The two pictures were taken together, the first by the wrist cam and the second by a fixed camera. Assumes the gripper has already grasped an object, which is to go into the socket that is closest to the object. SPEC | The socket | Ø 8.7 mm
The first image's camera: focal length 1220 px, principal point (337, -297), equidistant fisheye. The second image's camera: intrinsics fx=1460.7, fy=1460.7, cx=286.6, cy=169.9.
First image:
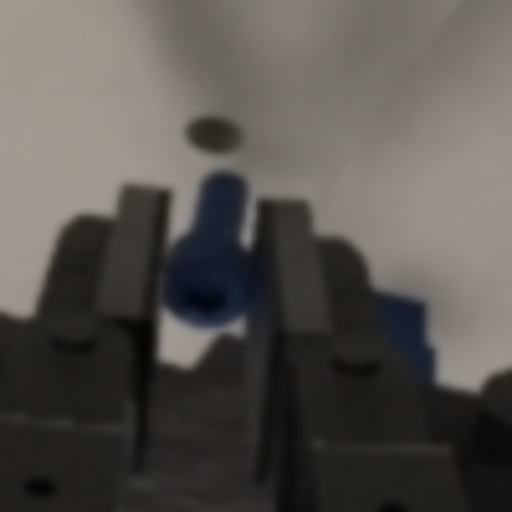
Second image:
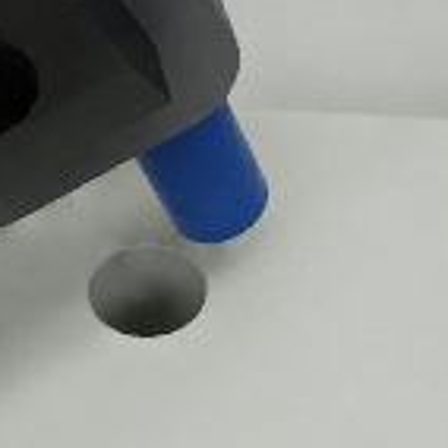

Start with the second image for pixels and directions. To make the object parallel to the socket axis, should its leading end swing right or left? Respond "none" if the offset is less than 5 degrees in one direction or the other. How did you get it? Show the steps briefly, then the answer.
Leading end at (221, 204)
10 mm back along its center line: (177, 123)
If it were straight, that would be at (224, 109)
The difference has a component of 46.2 px left
At about 14.17 px/mm, that's 46.2 / 14.17 = 3.3 mm
Its rear end leans asin(3.3 / 10) = 19° that way, so its leading end points right
Final answer: Left
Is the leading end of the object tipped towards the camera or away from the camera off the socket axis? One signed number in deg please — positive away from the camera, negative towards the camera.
5
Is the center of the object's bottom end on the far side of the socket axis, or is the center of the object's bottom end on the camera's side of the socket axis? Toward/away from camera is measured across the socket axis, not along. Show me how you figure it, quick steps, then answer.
The second image: leading end at (221, 204), socket at (147, 287)
The first image: leading end at (225, 190), socket at (214, 136)
Let g be the gap along the axis, d the offset away from the second image's camera, and s the offset to the right in the second image
s ≈ 5.6 mm
In the second image it looks 6.1 mm out along the axis: 0.63 g + 0.78 d - 0.03 s = 6.1
In the first image it looks 2.9 mm across the axis (right is positive): 0.99 d - 0.16 s = 2.9
Solving: g = 5.2 mm, d = 3.8 mm
Final answer: Far side
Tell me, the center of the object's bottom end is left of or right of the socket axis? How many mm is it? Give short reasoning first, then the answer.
Leading end at (221, 204), socket at (147, 287)
Gap along the axis ≈ 5.3 mm
Pushed straight in, it lands at (220, 249)
Its miss has a component of 72.4 px right
Scale that way ≈ 12.96 px/mm
Offset = 72.4 / 12.96 = 5.6 mm
Final answer: Right, 5.6 mm
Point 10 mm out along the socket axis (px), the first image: (206, 188)
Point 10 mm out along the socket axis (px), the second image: (145, 200)
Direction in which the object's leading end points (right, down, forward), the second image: [0.27, 0.58, 0.76]
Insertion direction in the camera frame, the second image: [-0.05, 0.69, 0.73]
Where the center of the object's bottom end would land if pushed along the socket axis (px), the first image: (229, 163)
